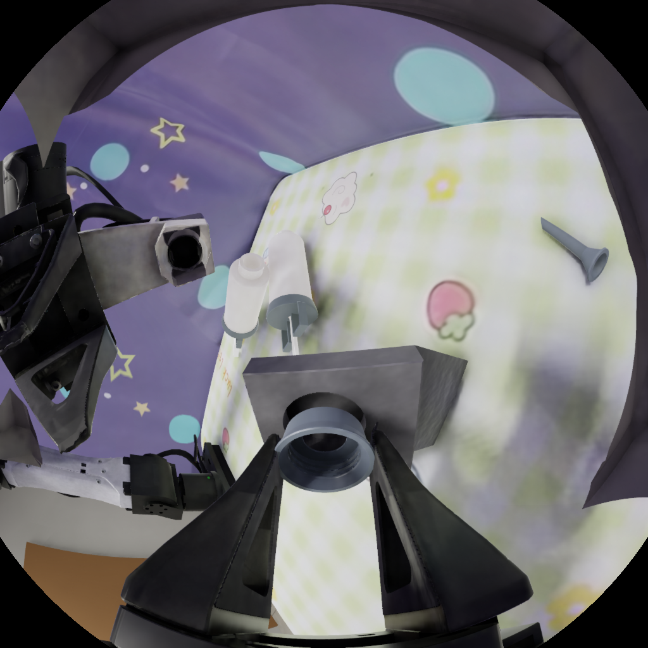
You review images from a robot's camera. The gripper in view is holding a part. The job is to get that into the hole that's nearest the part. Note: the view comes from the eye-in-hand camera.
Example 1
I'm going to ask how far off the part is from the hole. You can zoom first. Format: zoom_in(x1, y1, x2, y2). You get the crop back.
zoom_in(250, 330, 430, 510)
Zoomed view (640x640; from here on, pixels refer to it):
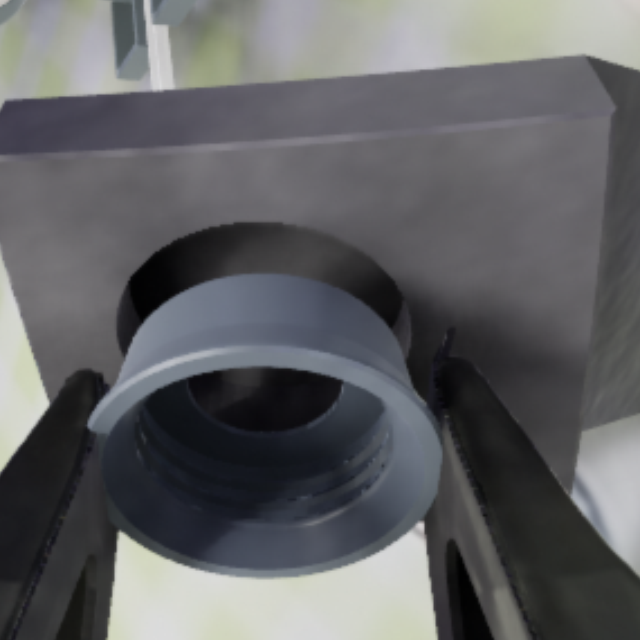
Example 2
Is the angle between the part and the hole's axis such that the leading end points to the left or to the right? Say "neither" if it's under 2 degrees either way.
neither
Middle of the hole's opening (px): (262, 340)
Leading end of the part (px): (265, 378)
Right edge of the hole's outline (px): (410, 346)
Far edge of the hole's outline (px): (257, 436)
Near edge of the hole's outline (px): (269, 222)
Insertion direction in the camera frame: [0.04, -0.35, 0.93]
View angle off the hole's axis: 43 degrees
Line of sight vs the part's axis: 43 degrees
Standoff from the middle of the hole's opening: 6.3 mm
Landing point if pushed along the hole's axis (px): (267, 340)
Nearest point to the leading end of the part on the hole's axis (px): (260, 377)
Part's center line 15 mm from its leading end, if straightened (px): (259, 480)
